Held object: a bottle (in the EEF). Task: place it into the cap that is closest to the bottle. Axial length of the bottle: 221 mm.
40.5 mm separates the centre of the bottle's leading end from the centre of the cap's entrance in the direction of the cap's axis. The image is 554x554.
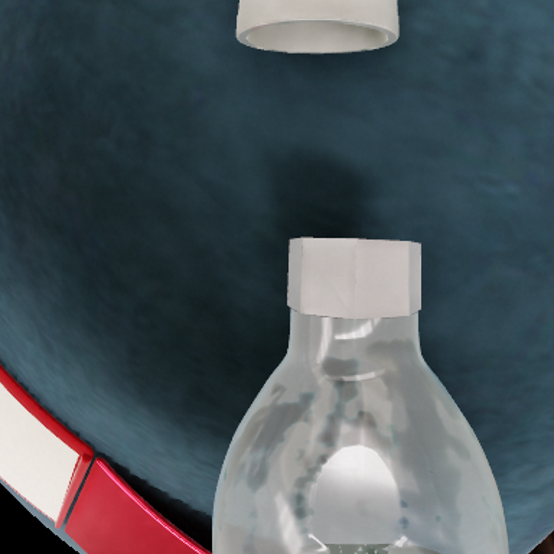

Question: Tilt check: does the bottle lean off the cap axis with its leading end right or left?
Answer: Right
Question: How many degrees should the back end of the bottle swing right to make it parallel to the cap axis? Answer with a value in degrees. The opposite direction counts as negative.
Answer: 4.6
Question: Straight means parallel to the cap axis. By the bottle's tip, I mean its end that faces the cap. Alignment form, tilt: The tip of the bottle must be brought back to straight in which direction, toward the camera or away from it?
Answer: The tip must be brought back 21.7° toward the camera.
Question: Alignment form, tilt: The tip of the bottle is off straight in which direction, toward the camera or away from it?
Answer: The tip is off straight by 21.7° away from the camera.
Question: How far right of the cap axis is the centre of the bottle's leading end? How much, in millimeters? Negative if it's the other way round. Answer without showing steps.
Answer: 6.8
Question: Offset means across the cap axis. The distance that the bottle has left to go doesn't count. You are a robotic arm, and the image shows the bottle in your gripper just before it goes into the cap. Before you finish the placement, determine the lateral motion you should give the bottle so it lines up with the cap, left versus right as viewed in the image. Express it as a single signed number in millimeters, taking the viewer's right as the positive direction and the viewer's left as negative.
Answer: -6.8 mm
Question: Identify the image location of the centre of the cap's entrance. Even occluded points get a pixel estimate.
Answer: (317, 40)
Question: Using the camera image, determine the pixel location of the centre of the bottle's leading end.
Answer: (355, 242)
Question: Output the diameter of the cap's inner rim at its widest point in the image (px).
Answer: 141 px
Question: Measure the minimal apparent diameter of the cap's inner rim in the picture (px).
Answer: 30 px
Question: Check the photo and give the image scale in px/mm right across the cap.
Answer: 5.0
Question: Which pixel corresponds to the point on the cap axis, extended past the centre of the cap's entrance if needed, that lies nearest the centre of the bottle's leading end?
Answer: (322, 243)
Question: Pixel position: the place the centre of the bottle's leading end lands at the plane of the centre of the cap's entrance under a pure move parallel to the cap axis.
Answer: (351, 39)
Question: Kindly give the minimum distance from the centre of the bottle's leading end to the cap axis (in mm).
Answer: 6.8 mm
